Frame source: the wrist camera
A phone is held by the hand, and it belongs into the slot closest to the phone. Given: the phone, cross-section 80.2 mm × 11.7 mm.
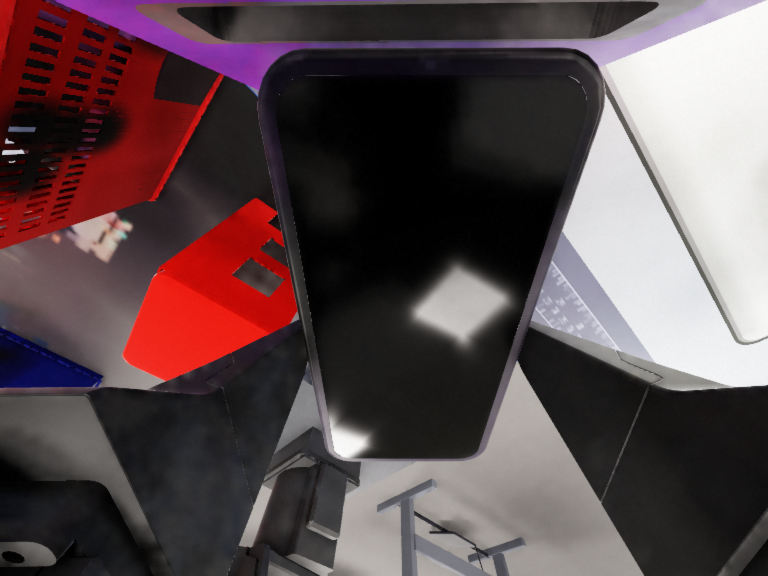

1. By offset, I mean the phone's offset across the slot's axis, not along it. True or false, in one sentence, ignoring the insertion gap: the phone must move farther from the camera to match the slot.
False, it must not move farther from the camera.
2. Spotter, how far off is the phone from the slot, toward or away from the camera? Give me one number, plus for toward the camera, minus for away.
-6.1 mm
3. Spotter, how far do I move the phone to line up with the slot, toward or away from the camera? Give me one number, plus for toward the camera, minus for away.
+6.1 mm
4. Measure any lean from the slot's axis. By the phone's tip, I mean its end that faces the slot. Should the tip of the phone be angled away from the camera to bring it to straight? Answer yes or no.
yes
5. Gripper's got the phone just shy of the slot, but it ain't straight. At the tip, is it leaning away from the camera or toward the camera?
Toward
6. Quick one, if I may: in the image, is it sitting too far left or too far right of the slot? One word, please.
right
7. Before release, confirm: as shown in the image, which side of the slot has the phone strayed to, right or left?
Right
